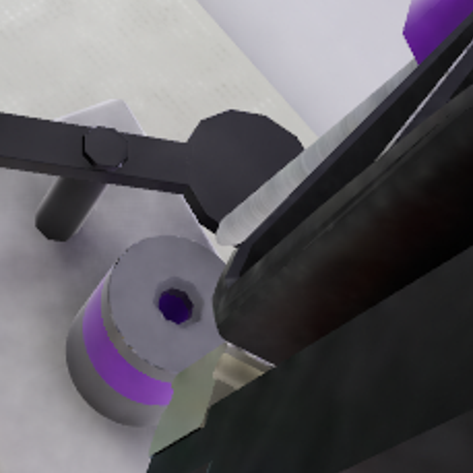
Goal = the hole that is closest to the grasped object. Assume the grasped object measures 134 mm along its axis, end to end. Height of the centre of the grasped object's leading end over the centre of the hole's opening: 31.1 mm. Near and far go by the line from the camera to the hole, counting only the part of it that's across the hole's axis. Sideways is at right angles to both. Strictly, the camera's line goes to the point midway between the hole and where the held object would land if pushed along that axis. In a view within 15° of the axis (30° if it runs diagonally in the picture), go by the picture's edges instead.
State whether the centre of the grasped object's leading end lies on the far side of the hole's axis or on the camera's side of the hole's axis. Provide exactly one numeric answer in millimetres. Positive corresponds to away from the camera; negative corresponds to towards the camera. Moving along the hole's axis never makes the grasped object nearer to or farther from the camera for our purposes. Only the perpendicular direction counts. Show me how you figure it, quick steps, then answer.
Bottom at (221, 239), hole at (178, 302)
Gap along the axis ≈ 31.1 mm
Pushed straight in, it lands at (155, 319)
Its miss has a component of 28.5 px towards the camera
Scale that way ≈ 4.66 px/mm
Offset = 28.5 / 4.66 = 6.1 mm
Answer: -6.1
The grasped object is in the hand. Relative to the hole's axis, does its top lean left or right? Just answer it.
Right
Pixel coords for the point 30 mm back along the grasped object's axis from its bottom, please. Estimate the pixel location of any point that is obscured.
(309, 167)
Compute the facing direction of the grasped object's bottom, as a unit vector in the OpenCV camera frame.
[-0.51, 0.55, 0.66]
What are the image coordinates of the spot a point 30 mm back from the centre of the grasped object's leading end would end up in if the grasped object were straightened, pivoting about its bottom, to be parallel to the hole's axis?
(296, 148)
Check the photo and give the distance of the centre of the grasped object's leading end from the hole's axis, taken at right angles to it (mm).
6.2 mm
